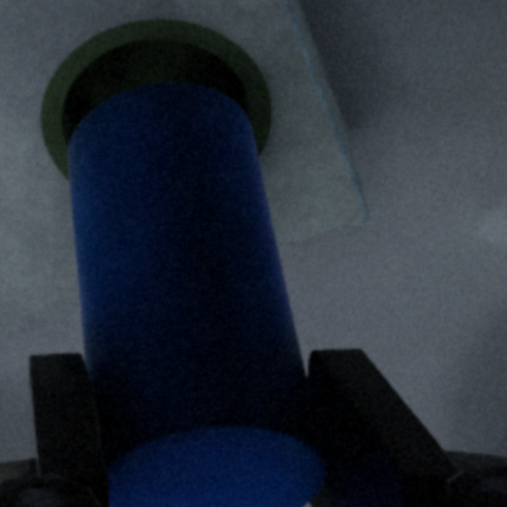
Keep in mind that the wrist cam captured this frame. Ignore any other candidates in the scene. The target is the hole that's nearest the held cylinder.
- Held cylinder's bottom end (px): (159, 148)
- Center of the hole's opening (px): (154, 121)
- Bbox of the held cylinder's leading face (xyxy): [67, 80, 252, 210]
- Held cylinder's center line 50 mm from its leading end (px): (202, 417)
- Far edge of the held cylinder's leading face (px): (159, 209)
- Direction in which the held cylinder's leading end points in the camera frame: [-0.01, -0.76, 0.65]
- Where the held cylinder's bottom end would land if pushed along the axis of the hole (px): (159, 130)
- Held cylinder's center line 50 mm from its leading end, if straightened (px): (165, 367)
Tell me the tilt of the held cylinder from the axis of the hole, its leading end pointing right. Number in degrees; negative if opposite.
-5
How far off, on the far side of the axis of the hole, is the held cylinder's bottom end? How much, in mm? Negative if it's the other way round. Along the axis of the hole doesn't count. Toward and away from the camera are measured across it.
1.9
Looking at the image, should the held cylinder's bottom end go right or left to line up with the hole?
Left
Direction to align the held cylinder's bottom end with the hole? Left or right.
Left
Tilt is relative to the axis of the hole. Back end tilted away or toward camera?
away
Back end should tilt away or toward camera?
toward
